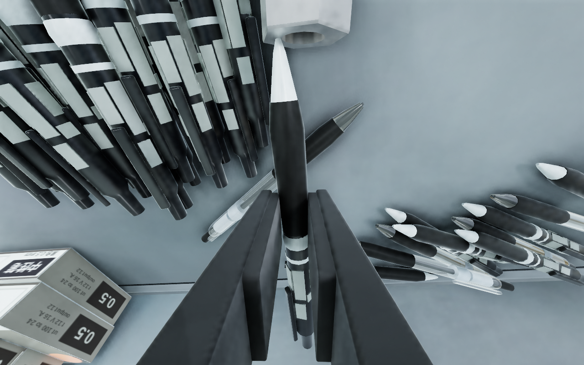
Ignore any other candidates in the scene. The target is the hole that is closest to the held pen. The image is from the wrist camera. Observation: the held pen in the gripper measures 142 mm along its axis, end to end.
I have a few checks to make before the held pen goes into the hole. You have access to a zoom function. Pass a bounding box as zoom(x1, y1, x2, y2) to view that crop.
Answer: zoom(140, 0, 340, 200)
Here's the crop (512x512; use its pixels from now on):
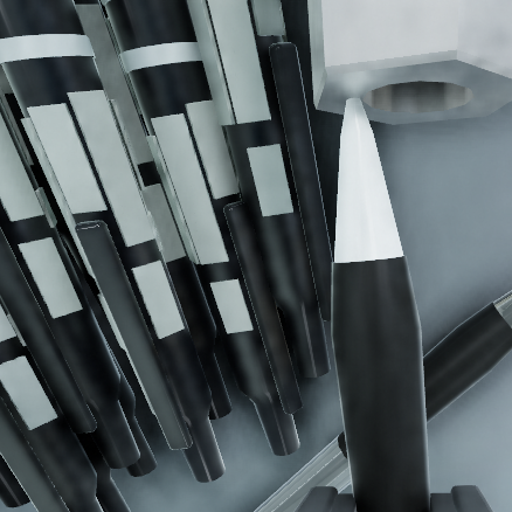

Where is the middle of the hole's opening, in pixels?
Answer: (418, 98)

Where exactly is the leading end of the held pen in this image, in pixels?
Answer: (353, 99)

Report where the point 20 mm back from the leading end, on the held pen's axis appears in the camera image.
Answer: (373, 304)

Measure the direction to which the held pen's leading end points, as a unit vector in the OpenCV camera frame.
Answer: [-0.09, -0.90, -0.42]

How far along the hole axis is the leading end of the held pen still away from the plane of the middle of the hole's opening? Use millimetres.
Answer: 0.6 mm

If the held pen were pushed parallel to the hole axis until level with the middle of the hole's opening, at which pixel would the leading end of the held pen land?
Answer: (353, 92)

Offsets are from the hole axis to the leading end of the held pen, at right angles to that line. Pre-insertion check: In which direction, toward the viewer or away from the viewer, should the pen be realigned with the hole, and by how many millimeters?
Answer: Away from the viewer, 2.7 mm

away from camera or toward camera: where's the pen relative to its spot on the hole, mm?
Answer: toward camera, 2.7 mm

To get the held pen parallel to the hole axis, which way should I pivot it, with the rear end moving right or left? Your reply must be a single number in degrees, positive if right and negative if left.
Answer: -4

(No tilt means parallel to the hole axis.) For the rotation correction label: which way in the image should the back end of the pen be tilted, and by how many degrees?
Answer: Left, 4°
